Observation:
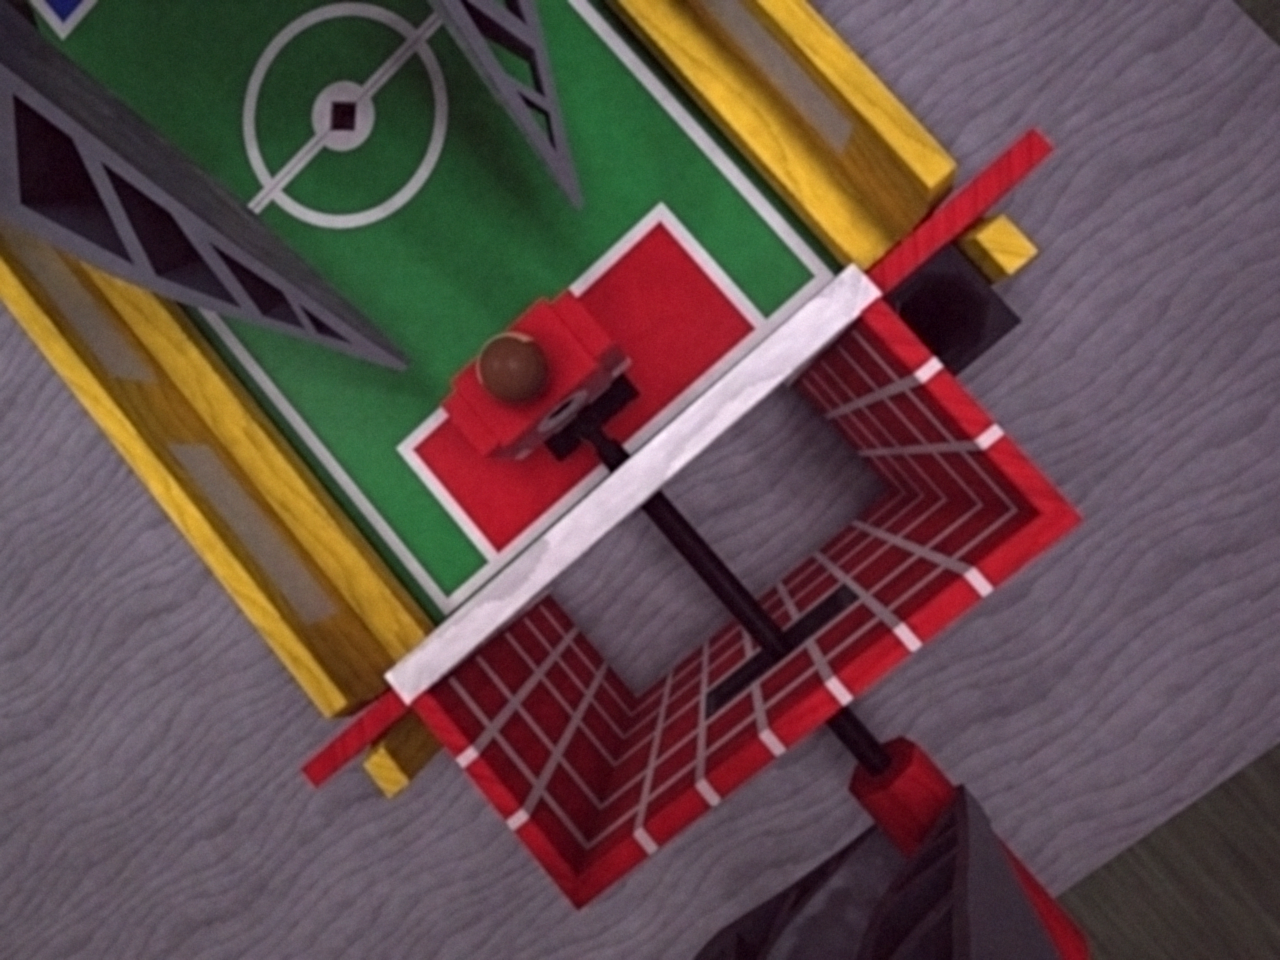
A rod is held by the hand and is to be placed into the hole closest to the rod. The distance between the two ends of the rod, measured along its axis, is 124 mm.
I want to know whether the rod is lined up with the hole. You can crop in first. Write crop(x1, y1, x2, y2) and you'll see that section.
crop(540, 390, 640, 490)
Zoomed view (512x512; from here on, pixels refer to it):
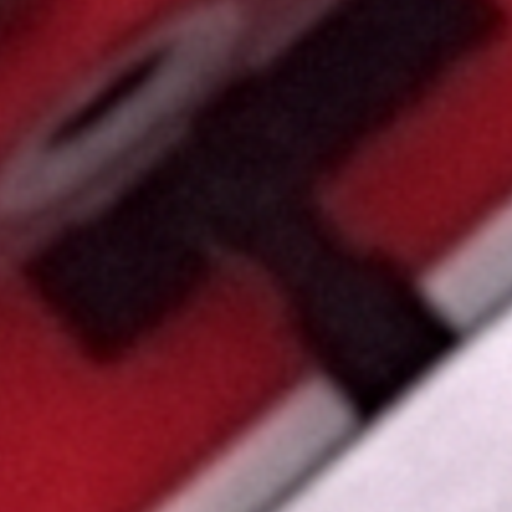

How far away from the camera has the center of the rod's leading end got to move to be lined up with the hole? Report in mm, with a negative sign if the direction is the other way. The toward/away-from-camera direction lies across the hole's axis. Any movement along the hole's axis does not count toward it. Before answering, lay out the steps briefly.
Leading end at (197, 132), hole at (114, 108)
Gap along the axis ≈ 2.2 mm
Pushed straight in, it lands at (159, 87)
Its miss has a component of 13.6 px farther from the camera
Scale that way ≈ 5.98 px/mm
Offset = 13.6 / 5.98 = 2.3 mm
Answer: -2.3
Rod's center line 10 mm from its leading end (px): (366, 327)
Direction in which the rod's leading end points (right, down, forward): [-0.65, -0.75, 0.13]
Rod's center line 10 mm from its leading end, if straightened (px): (367, 330)
